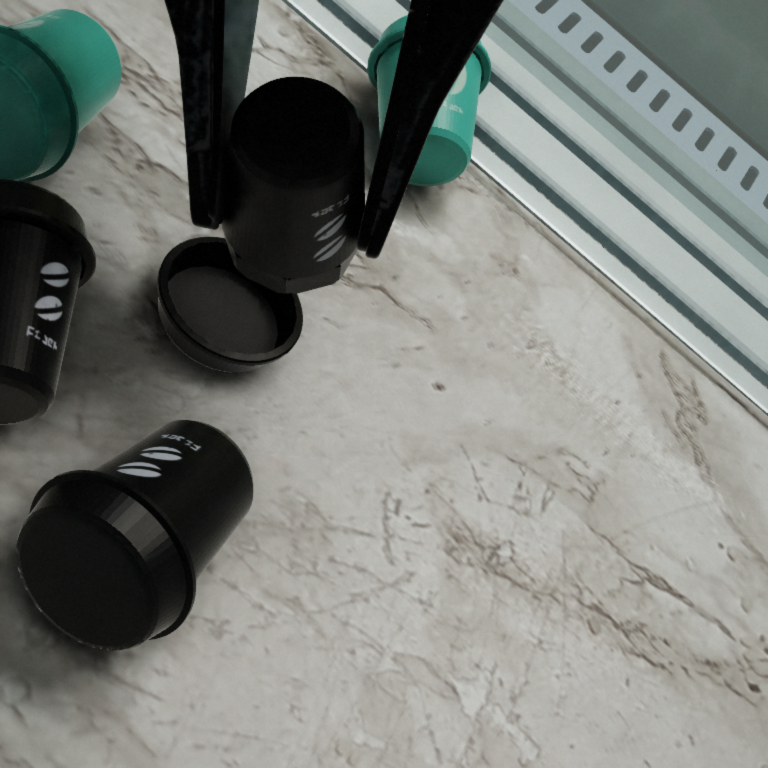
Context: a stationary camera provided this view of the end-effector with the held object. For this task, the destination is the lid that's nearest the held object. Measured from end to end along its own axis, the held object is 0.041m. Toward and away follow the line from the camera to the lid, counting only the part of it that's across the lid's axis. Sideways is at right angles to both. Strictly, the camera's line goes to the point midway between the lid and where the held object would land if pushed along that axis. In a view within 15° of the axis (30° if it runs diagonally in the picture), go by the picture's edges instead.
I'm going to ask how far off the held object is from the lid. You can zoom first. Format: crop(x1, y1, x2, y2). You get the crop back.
crop(50, 70, 480, 500)
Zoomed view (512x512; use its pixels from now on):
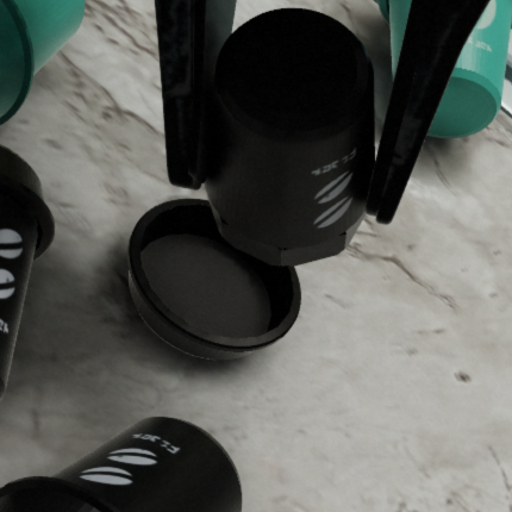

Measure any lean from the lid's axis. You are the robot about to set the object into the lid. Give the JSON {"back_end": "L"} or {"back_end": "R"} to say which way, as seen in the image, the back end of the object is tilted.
{"back_end": "L"}

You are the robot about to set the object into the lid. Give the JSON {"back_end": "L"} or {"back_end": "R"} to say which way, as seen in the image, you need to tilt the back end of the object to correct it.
{"back_end": "R"}

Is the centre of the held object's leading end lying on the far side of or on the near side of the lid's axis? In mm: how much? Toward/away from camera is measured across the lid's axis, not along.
0 mm

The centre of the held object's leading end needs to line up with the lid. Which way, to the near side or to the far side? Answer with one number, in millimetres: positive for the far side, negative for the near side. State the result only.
0

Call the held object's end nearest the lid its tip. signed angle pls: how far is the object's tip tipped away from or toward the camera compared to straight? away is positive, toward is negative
+22°

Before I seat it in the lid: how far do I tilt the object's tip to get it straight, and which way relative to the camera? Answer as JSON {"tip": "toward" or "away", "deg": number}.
{"tip": "toward", "deg": 22}
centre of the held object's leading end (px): [288, 195]
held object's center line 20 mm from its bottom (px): [291, 137]
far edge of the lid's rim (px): [249, 222]
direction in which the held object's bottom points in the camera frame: [-0.09, 0.39, 0.92]
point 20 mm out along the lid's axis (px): [258, 208]
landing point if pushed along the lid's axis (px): [231, 280]
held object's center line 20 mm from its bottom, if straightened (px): [335, 124]
